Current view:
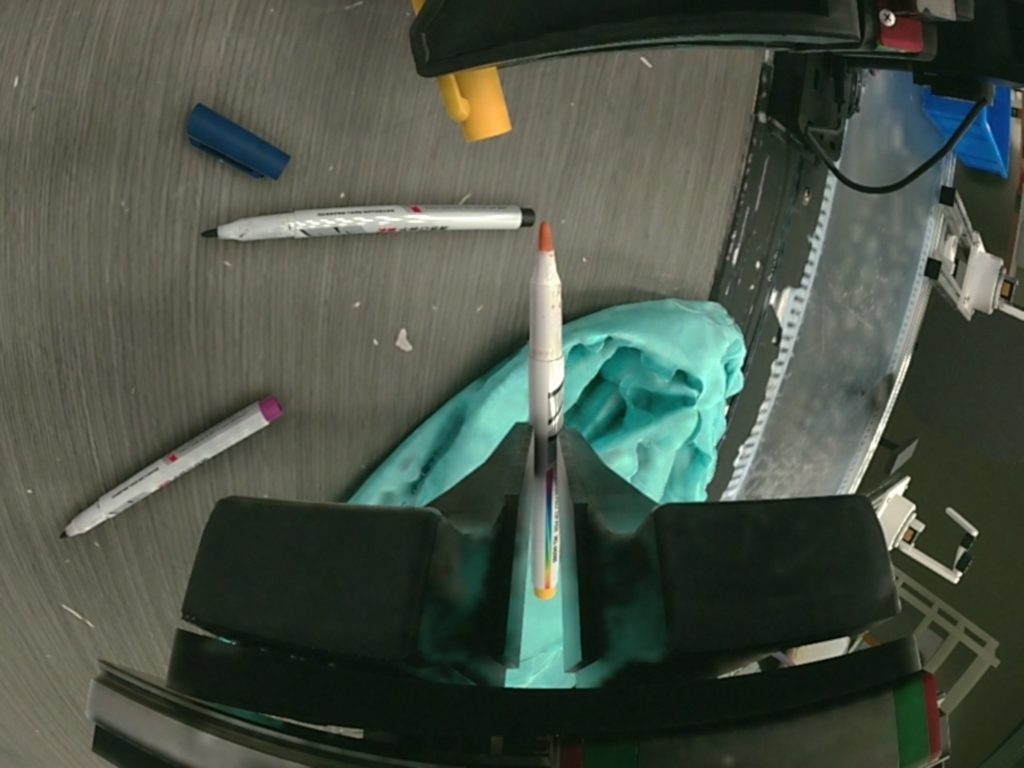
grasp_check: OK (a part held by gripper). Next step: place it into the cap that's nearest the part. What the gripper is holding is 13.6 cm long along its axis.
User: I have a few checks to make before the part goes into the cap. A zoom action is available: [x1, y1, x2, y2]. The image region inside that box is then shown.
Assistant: [400, 60, 720, 380]
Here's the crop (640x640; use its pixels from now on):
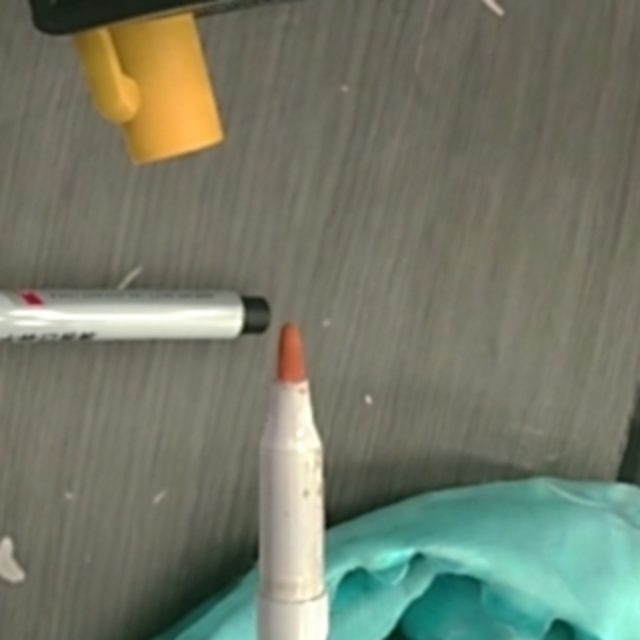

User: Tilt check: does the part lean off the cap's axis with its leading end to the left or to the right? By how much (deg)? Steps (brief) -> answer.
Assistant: Leading end at x=288, y=322
30 mm back along its center line: x=291, y=545
If it were straight, that would be at x=335, y=527
The difference has a component of 47.3 px to the left
At about 7.33 px/mm, that's 47.3 / 7.33 = 6.5 mm
Its rear end leans asin(6.5 / 30) = 13° that way, so its leading end points to the right
Answer: 13 deg right

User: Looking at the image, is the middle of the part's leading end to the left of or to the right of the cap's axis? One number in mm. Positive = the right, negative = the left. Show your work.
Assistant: Leading end at x=288, y=322, cap at x=177, y=150
Gap along the axis ≈ 24.6 mm
Pushed straight in, it lands at x=241, y=133
Its miss has a component of 66.1 px to the right
Scale that way ≈ 8.64 px/mm
Offset = 66.1 / 8.64 = 7.7 mm
Answer: 7.7
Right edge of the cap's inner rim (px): x=216, y=141
